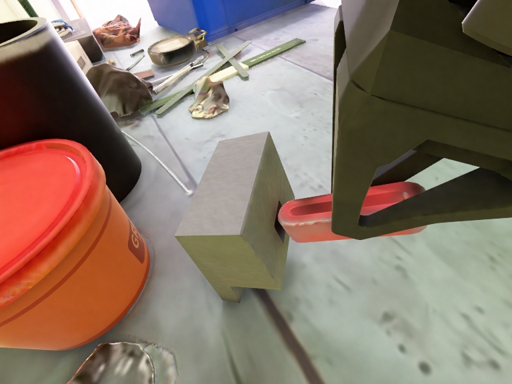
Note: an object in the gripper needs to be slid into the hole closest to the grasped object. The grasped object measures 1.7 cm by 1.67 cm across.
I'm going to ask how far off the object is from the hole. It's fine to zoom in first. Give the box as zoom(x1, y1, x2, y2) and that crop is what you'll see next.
zoom(200, 80, 390, 270)
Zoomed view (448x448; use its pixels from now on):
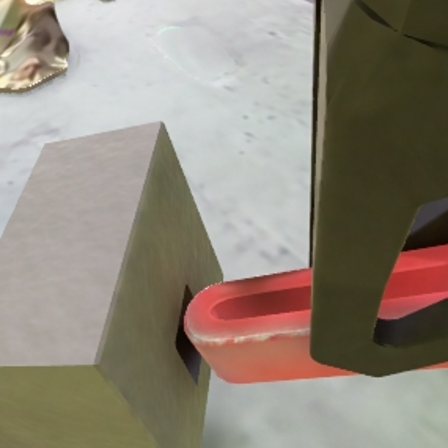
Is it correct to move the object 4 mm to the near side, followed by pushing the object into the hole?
Not yet. That move goes the wrong way. Tilt the object's back end 4.6 degrees toward the bottom of the picture and 5.0 degrees to the far side, pivoting on its leading end. Move the object 4 mm to the far side. Then slide it straight in.
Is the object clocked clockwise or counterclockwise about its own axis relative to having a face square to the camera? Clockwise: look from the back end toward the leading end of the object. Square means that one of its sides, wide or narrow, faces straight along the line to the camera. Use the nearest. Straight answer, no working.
clockwise
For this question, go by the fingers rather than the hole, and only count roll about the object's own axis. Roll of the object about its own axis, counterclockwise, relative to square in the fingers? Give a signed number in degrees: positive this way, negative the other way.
1.1
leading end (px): (197, 336)
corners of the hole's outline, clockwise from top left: (186, 281), (206, 324), (197, 386), (174, 345)
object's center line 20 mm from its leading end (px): (283, 325)
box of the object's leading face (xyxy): [179, 297, 212, 372]
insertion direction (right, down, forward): [-0.91, 0.08, 0.40]
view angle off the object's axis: 67.4 degrees
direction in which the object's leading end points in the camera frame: [-0.87, 0.17, 0.47]
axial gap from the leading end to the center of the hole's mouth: 3 mm
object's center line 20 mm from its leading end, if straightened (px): (285, 332)
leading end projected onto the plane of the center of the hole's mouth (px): (185, 336)
